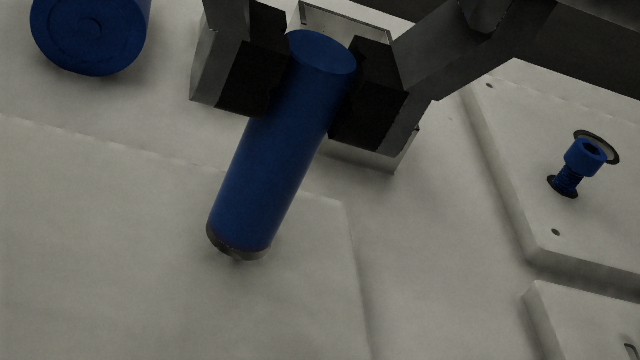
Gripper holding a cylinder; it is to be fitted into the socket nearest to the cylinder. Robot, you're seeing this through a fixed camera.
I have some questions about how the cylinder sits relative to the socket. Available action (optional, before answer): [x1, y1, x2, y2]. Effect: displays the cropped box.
[90, 0, 450, 360]
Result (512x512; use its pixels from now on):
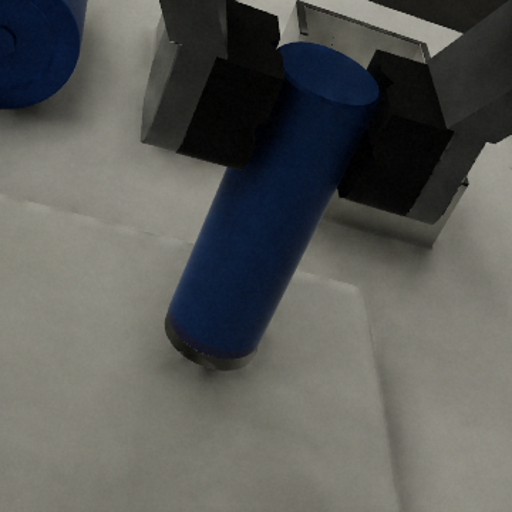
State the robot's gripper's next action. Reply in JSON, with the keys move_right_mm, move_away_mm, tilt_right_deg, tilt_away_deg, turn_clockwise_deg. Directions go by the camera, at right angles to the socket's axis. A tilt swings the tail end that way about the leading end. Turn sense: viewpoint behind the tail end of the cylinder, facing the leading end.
{"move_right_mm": 0.3, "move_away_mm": 7.3, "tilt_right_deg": 0, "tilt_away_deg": 0, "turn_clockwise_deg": 0}
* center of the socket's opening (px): (211, 333)
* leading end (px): (214, 324)
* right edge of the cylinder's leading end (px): (258, 345)
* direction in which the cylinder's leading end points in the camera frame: [-0.38, 0.73, 0.57]
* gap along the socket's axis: 8.2 mm
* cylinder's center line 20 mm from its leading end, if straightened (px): (256, 234)
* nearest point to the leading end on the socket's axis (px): (227, 300)
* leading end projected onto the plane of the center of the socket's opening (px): (198, 358)
